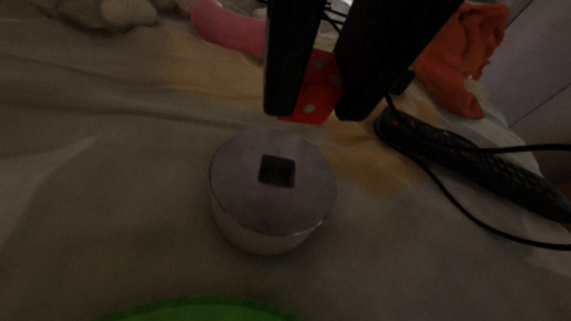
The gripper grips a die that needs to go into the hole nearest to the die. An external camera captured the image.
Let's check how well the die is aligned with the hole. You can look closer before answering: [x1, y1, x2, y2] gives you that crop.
[190, 60, 420, 290]
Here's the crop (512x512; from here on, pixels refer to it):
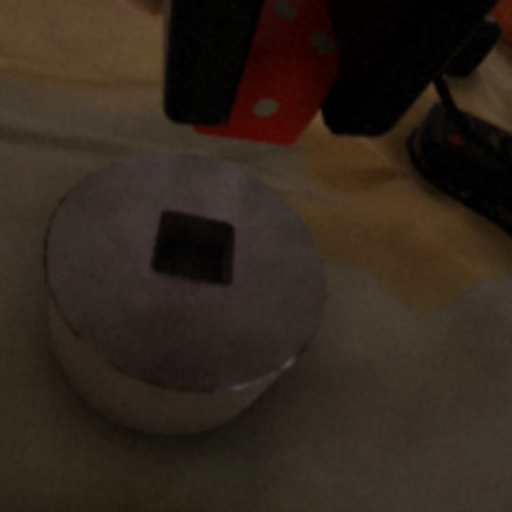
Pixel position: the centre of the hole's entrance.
(195, 245)
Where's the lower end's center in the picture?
(239, 101)
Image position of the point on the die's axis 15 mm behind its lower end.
(282, 13)
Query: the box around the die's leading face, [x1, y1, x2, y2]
[187, 53, 293, 151]
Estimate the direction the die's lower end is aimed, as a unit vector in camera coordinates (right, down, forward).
[-0.28, 0.42, 0.86]
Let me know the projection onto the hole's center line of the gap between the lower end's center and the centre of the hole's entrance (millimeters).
33.4 mm
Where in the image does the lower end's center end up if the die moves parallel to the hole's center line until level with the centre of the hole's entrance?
(192, 237)
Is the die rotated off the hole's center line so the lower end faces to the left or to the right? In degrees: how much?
Left, 6 degrees
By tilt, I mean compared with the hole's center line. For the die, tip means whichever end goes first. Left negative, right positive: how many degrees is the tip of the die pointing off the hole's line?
-6°
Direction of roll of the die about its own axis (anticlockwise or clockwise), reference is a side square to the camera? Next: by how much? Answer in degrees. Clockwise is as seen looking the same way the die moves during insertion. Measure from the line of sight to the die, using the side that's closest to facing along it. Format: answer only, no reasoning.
Anticlockwise, 25 degrees
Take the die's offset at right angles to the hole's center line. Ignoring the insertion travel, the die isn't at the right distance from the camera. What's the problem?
It's too far from the camera.
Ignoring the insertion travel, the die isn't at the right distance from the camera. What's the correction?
Bring it closer to the camera.
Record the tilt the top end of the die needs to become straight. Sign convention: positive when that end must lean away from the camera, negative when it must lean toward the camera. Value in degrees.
13°
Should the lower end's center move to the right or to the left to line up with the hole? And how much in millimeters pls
Right, 1.1 mm
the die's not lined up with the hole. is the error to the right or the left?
to the left
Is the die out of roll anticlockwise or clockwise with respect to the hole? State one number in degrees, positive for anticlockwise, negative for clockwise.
10
